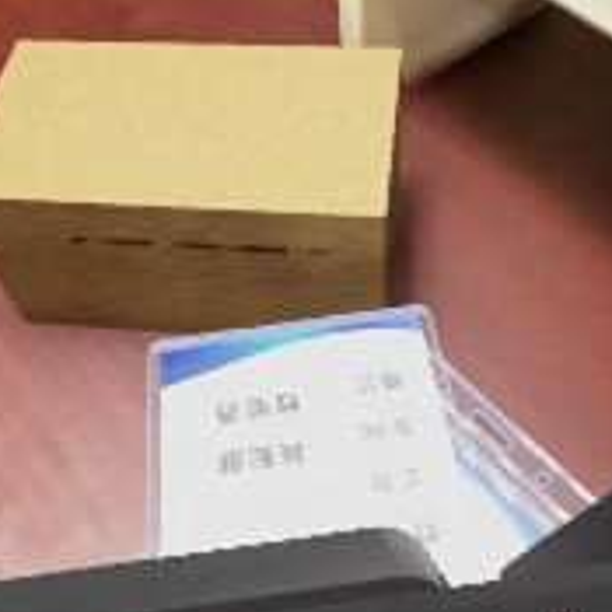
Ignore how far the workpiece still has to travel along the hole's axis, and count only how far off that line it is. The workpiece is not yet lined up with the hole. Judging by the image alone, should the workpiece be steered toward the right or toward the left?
Toward the left
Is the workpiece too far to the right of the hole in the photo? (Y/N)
Y
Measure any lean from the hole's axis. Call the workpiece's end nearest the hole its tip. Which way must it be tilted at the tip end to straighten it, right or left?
right
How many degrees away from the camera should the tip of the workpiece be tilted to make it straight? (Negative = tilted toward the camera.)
-8°
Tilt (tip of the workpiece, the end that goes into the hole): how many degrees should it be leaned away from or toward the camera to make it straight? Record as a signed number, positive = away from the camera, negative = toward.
-8°
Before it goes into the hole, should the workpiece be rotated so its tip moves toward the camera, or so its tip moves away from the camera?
It should be rotated so its tip moves toward the camera.
